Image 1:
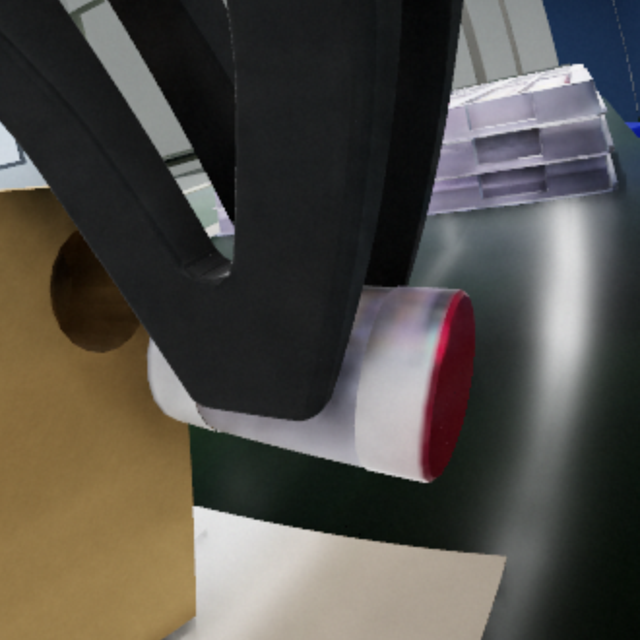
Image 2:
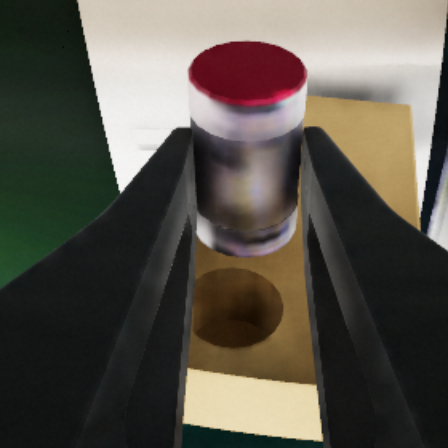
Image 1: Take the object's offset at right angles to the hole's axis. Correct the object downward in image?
No
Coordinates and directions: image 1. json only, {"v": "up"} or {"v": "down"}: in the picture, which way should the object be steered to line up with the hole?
{"v": "up"}
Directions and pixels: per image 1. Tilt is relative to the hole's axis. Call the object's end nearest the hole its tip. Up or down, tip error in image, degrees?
Up 4°
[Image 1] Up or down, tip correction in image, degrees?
Down 4°
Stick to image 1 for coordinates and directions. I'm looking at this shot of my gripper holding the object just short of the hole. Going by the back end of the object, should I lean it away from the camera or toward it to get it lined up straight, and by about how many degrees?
Toward the camera, 3°
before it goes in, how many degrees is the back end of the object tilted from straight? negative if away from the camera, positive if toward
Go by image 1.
-3°
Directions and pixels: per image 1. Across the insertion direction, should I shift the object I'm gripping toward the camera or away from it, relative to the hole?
I should shift it toward the camera.
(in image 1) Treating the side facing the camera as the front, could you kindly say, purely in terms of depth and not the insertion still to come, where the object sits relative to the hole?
Behind it
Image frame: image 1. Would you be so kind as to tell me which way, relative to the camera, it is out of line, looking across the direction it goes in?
Away from the camera
